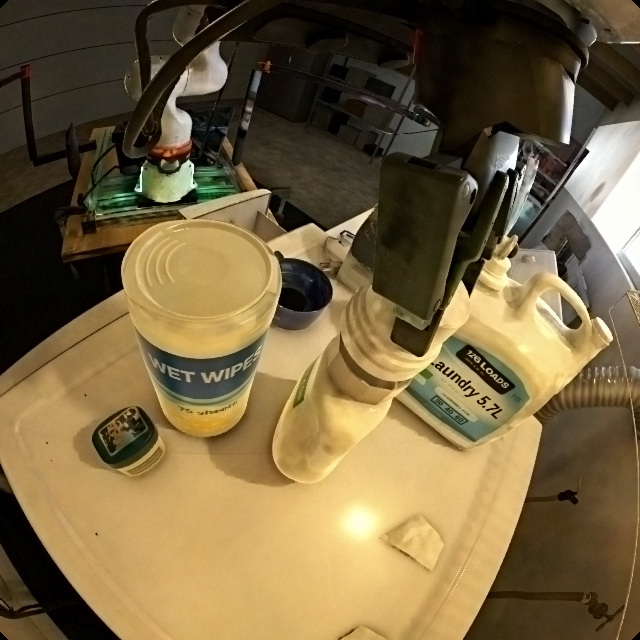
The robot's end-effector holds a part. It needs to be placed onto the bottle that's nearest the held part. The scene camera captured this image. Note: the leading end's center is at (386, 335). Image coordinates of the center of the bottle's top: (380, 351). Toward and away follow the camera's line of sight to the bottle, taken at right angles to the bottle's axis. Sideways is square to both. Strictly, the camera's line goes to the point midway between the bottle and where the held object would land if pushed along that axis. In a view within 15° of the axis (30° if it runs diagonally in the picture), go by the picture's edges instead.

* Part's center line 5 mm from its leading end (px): (389, 332)
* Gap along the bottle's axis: 6.7 mm
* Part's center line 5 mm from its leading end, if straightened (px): (389, 331)
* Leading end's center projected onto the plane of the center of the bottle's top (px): (382, 340)
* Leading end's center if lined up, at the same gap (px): (384, 346)
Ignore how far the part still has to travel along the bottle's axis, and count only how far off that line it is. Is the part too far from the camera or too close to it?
Too far from the camera, by 10.0 mm.
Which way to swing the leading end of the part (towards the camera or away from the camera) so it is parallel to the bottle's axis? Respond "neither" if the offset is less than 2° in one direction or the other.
Towards
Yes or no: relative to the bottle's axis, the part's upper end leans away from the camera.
No
